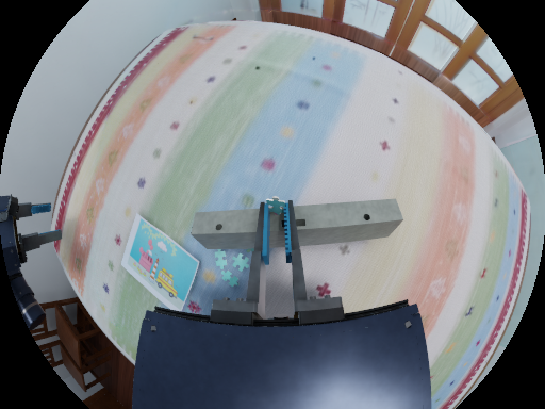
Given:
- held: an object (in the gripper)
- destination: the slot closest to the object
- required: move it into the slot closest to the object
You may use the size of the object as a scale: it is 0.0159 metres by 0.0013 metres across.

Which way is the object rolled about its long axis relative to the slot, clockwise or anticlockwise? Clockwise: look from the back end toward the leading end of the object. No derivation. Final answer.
Clockwise
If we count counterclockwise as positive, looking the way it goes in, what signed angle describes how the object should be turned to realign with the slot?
11.6°
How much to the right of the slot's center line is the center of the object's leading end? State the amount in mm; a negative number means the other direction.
-13.4
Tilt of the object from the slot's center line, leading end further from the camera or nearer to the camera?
Further
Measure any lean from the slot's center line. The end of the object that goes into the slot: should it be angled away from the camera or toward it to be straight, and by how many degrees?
Toward the camera, 3.7°
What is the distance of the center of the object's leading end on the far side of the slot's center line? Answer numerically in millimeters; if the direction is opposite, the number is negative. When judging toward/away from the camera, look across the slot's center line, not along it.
8.8
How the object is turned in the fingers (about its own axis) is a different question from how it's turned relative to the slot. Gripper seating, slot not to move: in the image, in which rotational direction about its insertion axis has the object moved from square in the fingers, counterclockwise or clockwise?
Clockwise
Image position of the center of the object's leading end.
[277, 214]
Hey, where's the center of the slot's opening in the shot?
[293, 223]
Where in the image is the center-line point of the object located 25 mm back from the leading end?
[275, 199]
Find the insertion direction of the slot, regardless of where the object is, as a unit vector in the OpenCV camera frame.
[0.11, 0.55, 0.83]
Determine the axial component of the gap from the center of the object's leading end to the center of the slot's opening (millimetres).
3.6 mm
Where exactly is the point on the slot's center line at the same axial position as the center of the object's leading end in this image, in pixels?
[293, 221]
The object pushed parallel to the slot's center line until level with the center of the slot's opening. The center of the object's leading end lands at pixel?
[277, 216]
